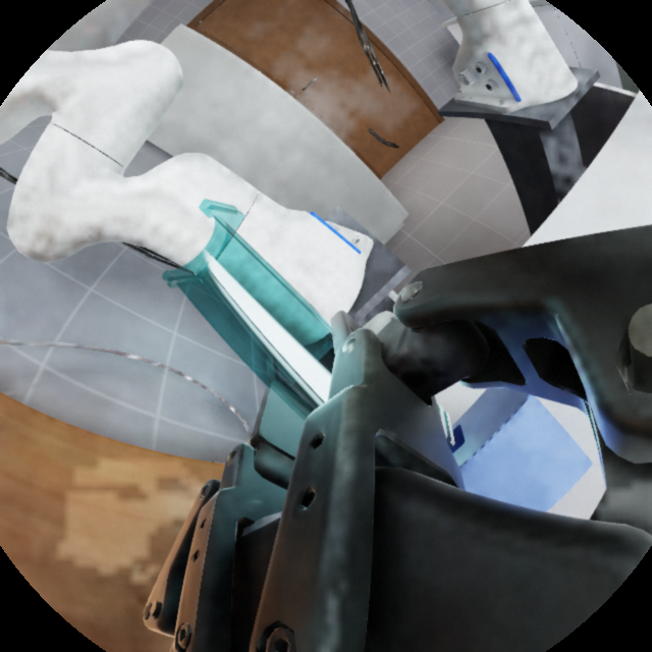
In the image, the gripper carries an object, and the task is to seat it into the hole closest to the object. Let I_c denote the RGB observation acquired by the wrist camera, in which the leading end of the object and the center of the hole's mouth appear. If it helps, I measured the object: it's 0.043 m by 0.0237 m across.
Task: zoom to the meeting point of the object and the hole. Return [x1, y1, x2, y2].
[110, 240, 490, 620]
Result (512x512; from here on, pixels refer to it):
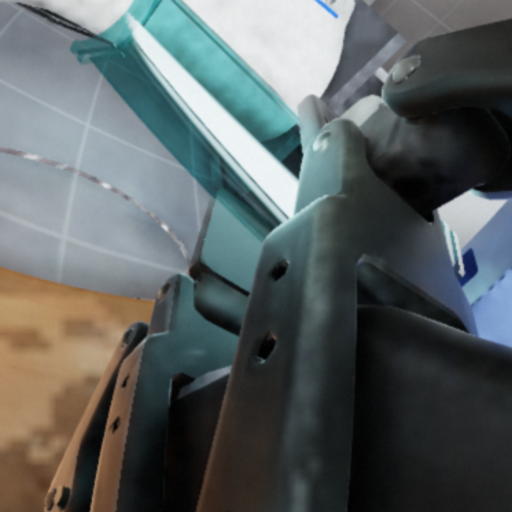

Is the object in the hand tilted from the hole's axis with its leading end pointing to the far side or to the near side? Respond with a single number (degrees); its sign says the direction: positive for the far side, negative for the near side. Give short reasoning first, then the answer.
If it were straight, the object would be seen about 78° from end-on
It's seen about 61° from end-on
Its rear end leans 78 - 61 = 17° to the near side, so its leading end points to the far side
=> 17

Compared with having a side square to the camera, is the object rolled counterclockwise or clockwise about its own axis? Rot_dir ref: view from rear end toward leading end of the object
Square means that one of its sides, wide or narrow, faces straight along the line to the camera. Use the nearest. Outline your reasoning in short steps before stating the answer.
Across its leading end, its midline runs from (359, 317) to (460, 252)
Square to the camera, that would run from (360, 334) to (450, 239)
So it's rolled about 28° clockwise
=> Clockwise

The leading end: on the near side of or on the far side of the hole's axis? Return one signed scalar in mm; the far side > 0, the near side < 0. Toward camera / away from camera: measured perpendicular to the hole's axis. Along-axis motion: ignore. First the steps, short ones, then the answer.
Leading end at (407, 288), hole at (422, 305)
Gap along the axis ≈ 8.8 mm
Pushed straight in, it lands at (425, 305)
Its miss has a component of 1.9 px to the near side
Scale that way ≈ 0.77 px/mm
Offset = 1.9 / 0.77 = 2.5 mm
=> -2.5

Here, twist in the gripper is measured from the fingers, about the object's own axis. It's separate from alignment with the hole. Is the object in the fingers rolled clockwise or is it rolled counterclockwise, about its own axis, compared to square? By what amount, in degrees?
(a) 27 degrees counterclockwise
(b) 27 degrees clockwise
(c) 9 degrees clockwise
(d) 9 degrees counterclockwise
c

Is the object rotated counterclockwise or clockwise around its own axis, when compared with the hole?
Clockwise

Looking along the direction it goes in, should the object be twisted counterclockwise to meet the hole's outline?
Yes.
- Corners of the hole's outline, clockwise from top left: (380, 327), (471, 246), (478, 271), (365, 364)
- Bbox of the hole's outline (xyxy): [365, 246, 478, 364]
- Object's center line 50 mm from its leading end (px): (297, 185)
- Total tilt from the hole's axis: 17 degrees
